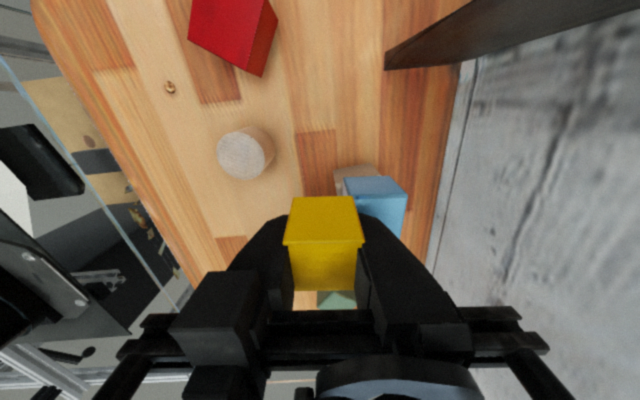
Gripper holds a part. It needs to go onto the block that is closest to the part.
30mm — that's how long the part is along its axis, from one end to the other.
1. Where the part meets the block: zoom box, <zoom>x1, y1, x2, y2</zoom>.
<zoom>170, 30, 470, 330</zoom>
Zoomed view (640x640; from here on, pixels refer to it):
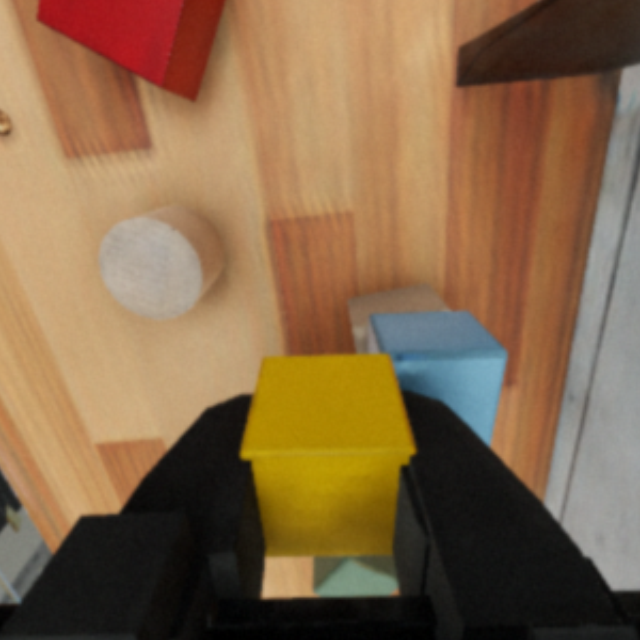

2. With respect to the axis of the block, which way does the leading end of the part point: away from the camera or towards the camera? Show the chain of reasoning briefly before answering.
Leading end at (326, 404)
20 mm back along its center line: (328, 468)
If it were straight, that would be at (327, 461)
The difference has a component of 7.4 px away from the camera
At about 4.13 px/mm, that's 7.4 / 4.13 = 1.8 mm
Its back end leans asin(1.8 / 20) = 5° that way, so its leading end points towards the camera
So: towards

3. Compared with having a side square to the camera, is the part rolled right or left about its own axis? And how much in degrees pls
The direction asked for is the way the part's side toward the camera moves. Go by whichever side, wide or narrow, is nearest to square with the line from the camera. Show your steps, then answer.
Across its leading end, its midline runs from (266, 405) to (386, 402)
Square to the camera, that would run from (266, 405) to (386, 403)
So it's rolled about 0°
So: 0 degrees

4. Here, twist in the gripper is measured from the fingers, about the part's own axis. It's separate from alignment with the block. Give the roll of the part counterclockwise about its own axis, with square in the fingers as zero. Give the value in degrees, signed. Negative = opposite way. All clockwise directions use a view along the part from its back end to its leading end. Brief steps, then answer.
Across its leading end, its midline runs from (266, 405) to (386, 402)
Square in the fingers, that would run from (266, 406) to (386, 402)
So it's rolled about 0°
So: 0

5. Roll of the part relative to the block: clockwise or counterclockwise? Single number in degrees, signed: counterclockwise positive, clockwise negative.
0

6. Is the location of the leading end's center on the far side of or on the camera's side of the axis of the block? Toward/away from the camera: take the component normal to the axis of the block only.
camera's side
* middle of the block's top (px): (434, 458)
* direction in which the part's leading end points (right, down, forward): [0.00, -0.53, 0.85]
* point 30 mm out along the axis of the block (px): (471, 559)
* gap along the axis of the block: 3.4 mm
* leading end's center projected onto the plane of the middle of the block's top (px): (326, 396)
